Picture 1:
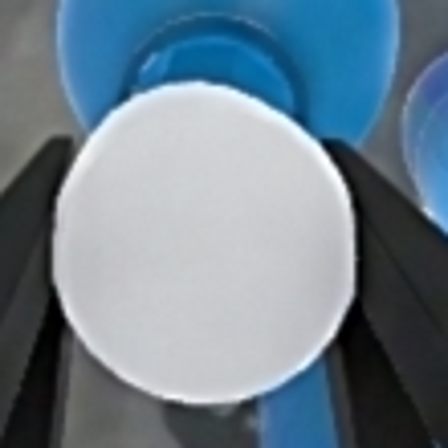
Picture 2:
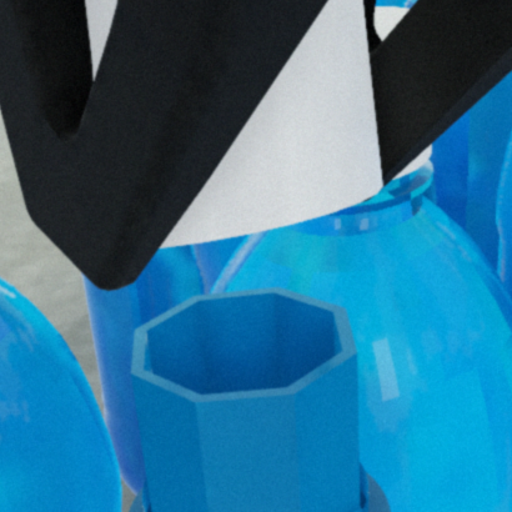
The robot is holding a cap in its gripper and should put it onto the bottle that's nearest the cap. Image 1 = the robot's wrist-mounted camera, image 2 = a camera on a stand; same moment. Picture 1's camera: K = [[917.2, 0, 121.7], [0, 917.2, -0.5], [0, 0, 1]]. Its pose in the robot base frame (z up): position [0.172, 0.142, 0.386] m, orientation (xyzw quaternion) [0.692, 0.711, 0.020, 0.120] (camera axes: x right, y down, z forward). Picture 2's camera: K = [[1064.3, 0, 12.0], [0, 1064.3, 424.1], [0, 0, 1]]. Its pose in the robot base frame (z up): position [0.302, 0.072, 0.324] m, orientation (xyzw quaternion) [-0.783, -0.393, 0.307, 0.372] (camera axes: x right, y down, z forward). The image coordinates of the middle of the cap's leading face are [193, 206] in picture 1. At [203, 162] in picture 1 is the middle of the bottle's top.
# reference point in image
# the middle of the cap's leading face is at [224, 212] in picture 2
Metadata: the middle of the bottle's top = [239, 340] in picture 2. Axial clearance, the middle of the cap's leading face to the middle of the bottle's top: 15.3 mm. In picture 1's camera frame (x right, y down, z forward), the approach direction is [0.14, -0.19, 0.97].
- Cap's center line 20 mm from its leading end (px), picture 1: [203, 243]
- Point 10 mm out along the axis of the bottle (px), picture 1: [199, 191]
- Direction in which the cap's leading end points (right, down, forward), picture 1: [0.03, 0.04, 1.00]
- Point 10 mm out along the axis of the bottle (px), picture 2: [232, 258]
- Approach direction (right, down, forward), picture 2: [0.19, 0.82, 0.53]
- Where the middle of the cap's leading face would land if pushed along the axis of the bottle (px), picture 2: [236, 341]
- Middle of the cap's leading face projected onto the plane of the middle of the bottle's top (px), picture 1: [201, 161]

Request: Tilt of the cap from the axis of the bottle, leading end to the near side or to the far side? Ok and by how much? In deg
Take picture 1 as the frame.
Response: Far side, 14.4 deg

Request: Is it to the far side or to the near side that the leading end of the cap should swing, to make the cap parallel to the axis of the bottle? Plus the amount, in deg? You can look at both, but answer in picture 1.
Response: Near side, 14.4 deg

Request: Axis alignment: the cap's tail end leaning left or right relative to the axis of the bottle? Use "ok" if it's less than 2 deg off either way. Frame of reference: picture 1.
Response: Right

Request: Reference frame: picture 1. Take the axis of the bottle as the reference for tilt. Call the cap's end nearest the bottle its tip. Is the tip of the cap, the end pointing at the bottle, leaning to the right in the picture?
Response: No

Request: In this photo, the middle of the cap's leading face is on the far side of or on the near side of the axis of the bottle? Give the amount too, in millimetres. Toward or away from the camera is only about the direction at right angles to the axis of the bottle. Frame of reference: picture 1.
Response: Near side, 0.1 mm

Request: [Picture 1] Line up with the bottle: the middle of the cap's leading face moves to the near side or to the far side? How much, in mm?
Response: Far side, 0.1 mm

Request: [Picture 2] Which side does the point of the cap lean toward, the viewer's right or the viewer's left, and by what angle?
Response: The viewer's right, 3.6°

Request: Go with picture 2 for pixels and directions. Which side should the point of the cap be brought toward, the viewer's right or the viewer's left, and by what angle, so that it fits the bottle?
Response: The viewer's left, 3.6°
